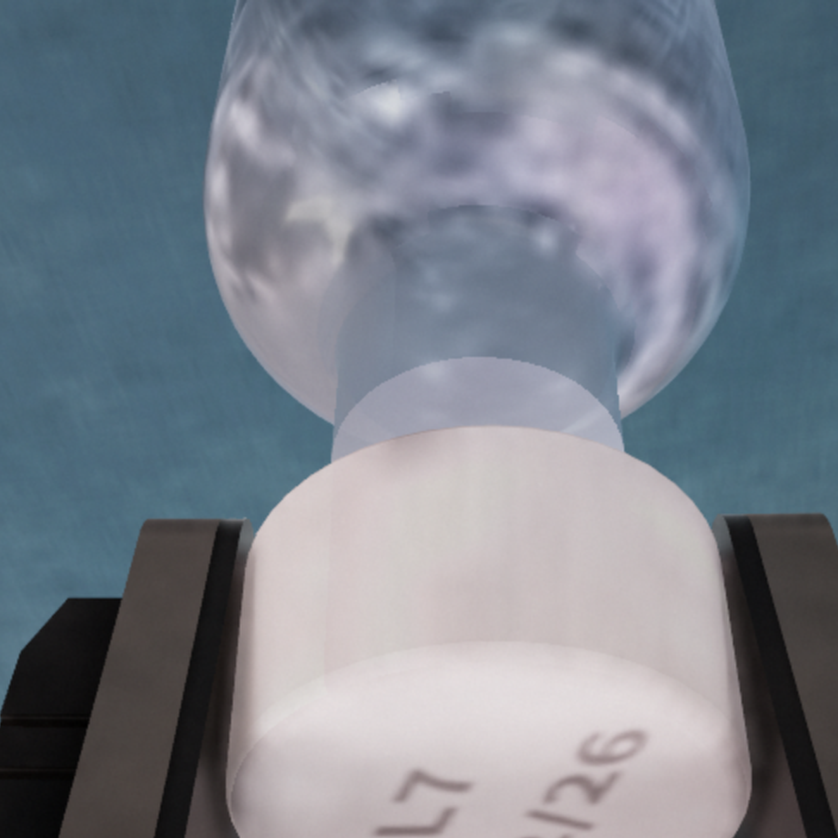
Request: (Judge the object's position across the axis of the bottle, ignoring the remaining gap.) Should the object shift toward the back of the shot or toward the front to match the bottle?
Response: Toward the back

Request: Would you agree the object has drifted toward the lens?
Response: Yes
